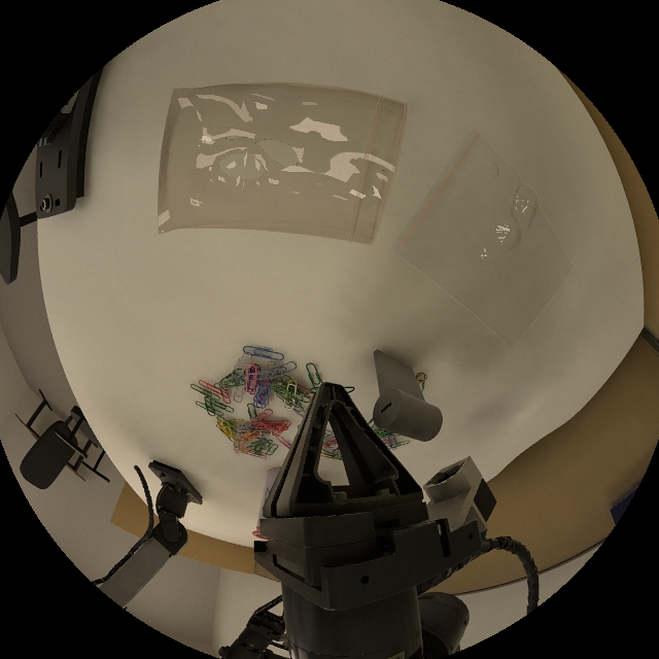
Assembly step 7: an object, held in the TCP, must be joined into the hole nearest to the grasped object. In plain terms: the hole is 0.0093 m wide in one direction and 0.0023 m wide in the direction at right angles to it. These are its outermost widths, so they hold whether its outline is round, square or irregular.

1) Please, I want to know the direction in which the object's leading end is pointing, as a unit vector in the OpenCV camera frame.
[0.86, 0.11, 0.50]

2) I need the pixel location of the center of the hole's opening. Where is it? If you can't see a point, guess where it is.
x=386, y=407

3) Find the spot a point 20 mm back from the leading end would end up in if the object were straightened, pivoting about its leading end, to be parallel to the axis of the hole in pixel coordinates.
x=326, y=377

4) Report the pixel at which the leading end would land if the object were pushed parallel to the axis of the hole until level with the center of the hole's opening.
x=366, y=395

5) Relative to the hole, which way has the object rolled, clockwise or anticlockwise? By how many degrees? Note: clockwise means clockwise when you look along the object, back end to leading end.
Hard to tell from this view: probably between 15 degrees clockwise and 13 degrees anticlockwise. A closer look or another angle would help.

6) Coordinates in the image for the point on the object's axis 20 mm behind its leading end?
x=326, y=390

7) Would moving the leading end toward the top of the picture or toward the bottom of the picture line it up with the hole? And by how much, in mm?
2 mm down

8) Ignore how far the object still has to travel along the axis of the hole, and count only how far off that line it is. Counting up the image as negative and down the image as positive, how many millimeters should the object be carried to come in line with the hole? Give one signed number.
+2 mm

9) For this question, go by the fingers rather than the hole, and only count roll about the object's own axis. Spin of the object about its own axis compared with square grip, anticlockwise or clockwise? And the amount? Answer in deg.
Unclear from this view: probably between 25 degrees clockwise and 3 degrees anticlockwise. A closer look or another angle would help.

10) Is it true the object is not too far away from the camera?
No

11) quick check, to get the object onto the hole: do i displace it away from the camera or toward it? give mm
toward the camera, 26 mm

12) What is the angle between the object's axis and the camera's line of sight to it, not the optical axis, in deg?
54

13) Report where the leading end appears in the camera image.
x=353, y=389

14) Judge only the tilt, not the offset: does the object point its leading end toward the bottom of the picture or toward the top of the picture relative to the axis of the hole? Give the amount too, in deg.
20 degrees up

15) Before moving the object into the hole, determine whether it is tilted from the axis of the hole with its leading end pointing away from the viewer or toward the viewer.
away

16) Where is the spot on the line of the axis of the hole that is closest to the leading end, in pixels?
x=372, y=402
